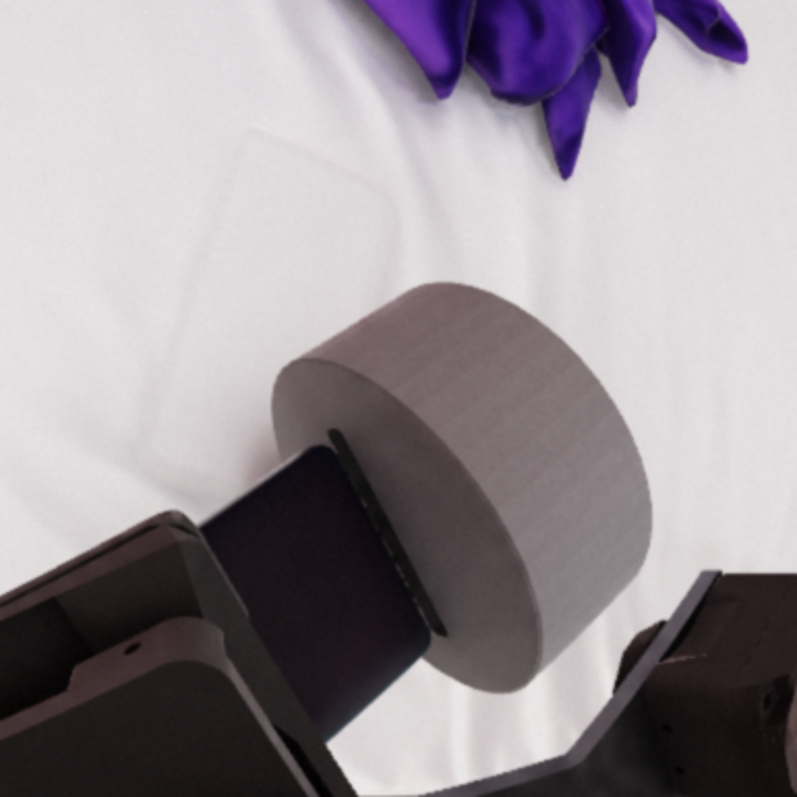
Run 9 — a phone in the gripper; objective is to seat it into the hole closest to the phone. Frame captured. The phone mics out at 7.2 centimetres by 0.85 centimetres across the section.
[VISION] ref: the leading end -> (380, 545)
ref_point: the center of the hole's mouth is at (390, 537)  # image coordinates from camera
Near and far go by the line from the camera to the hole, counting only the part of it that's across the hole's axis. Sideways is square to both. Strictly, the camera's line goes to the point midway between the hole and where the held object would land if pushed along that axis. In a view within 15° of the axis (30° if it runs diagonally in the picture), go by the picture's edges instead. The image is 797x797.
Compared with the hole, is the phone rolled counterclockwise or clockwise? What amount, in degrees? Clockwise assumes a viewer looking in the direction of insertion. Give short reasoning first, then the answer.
Across its leading end, its midline runs from (325, 443) to (427, 636)
Matched to the hole, that would run from (324, 443) to (429, 637)
So it's rolled about 1° clockwise
So: clockwise, 1 degree
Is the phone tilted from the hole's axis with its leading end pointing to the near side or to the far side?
far side
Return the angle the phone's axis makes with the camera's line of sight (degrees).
61 degrees
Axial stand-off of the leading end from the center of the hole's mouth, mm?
3.9 mm
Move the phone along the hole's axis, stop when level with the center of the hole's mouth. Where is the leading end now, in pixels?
(390, 537)
